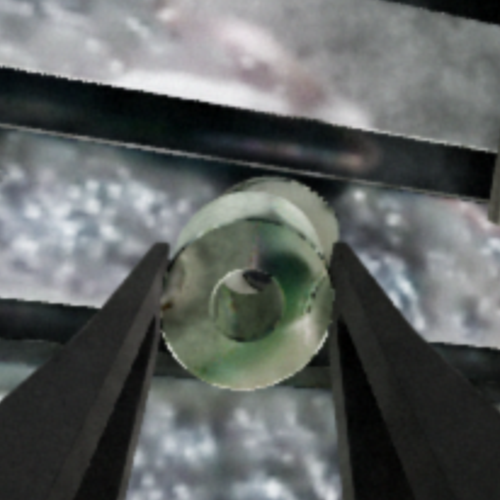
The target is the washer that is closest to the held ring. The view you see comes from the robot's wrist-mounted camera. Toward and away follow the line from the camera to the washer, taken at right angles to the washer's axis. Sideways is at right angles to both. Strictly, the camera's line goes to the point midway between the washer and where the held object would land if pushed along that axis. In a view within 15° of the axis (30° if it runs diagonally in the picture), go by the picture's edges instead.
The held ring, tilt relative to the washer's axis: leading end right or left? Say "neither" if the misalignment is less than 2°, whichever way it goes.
right
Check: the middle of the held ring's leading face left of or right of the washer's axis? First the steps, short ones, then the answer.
Leading end at [248, 263], washer at [272, 260]
Gap along the axis ≈ 8.8 mm
Pushed straight on, it lands at [245, 254]
Its miss has a component of 22.8 px left
Scale that way ≈ 3.53 px/mm
Offset = 22.8 / 3.53 = 6.5 mm
=> left
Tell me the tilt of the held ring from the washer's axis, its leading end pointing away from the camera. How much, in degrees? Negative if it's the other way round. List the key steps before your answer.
Leading end at [248, 263]
20 mm back along its center line: [247, 304]
If it were straight, that would be at [256, 290]
The difference has a component of 8.5 px away from the camera
At about 4.41 px/mm, that's 8.5 / 4.41 = 1.9 mm
Its back end leans asin(1.9 / 20) = 5° that way, so its leading end points towards the camera
=> -5
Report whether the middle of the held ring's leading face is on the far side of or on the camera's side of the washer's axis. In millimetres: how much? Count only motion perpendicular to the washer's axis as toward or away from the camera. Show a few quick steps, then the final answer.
Leading end at [248, 263], washer at [272, 260]
Gap along the axis ≈ 8.8 mm
Pushed straight on, it lands at [245, 254]
Its miss has a component of 16.8 px towards the camera
Scale that way ≈ 3.48 px/mm
Offset = 16.8 / 3.48 = 4.8 mm
=> camera's side, 4.8 mm
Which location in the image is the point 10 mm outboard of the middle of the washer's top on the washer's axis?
[277, 271]
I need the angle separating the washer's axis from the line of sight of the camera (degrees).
18°
